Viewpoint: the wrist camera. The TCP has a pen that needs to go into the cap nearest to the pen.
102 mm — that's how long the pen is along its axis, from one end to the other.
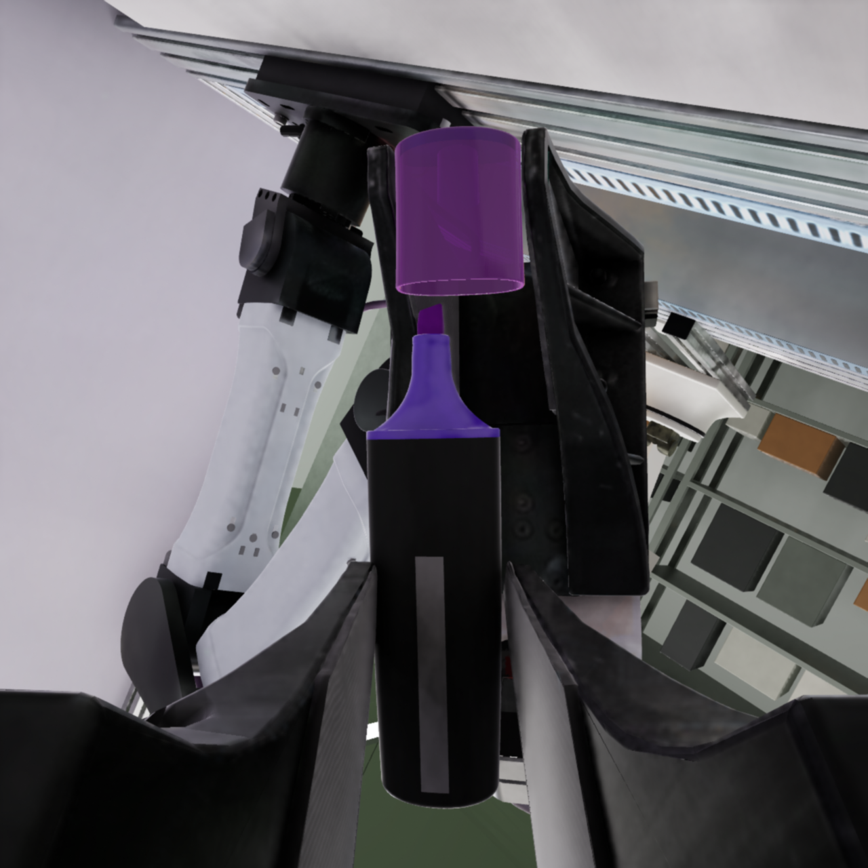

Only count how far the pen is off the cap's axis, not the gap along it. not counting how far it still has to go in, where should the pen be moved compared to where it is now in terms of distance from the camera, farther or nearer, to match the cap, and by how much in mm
farther, 2.9 mm
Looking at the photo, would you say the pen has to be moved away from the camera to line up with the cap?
Yes
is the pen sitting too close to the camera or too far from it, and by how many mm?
too close to the camera, 2.9 mm
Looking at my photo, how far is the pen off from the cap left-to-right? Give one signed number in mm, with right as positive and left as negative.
-6.1 mm
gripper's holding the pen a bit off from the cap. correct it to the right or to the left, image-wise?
to the right
